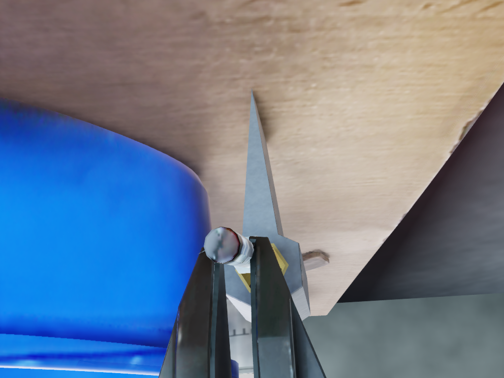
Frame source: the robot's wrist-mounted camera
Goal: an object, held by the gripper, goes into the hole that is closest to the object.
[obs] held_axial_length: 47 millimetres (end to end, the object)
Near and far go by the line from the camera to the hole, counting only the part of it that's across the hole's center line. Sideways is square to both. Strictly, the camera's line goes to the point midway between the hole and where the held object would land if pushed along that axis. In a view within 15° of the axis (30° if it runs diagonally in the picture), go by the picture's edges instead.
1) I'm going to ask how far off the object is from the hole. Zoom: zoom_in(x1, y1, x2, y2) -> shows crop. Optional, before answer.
zoom_in(130, 158, 350, 378)
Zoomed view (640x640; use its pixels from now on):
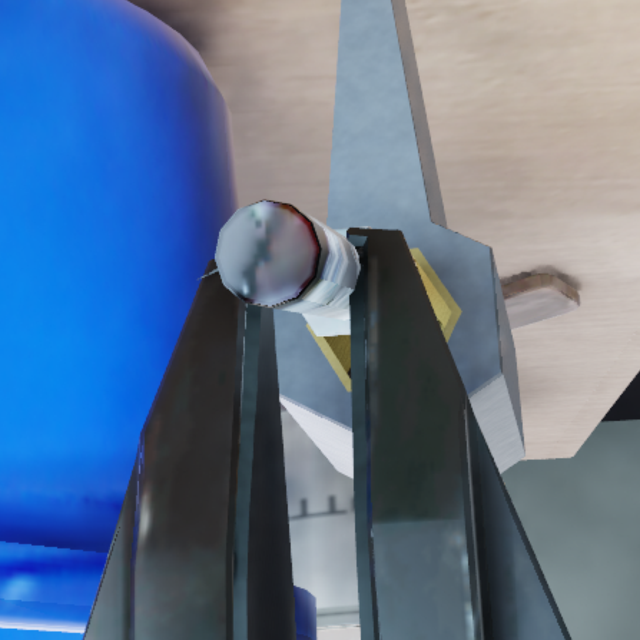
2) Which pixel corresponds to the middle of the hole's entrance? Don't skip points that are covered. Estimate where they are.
(383, 318)
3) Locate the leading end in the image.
(347, 282)
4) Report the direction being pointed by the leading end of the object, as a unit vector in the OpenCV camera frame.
[0.11, 0.17, 0.98]
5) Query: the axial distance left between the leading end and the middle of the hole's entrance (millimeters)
22 mm
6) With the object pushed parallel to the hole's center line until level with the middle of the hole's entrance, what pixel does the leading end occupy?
(378, 342)
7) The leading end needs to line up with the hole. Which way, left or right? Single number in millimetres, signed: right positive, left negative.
2
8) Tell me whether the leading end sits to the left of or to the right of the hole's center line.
Left
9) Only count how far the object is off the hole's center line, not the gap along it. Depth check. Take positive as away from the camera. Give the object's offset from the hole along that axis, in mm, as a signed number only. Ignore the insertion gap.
-2
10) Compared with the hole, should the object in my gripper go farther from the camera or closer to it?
It should go farther from the camera.
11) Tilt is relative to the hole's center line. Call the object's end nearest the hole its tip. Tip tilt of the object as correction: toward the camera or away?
As correction, the tip should be tilted 15° toward the camera.
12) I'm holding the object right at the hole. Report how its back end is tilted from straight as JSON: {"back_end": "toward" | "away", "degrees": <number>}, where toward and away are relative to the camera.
{"back_end": "toward", "degrees": 15}
